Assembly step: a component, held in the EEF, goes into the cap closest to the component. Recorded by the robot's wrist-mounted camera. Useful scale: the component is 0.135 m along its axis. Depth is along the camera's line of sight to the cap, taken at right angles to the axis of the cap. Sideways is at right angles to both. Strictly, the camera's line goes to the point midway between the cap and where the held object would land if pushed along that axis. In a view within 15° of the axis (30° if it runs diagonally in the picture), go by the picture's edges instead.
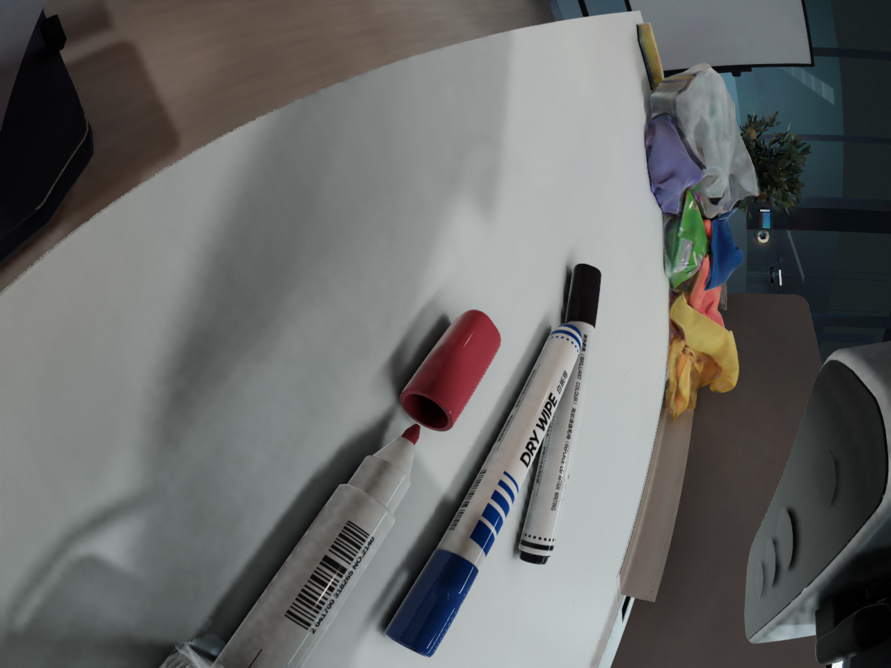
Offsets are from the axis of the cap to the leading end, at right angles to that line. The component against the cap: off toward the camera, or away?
away
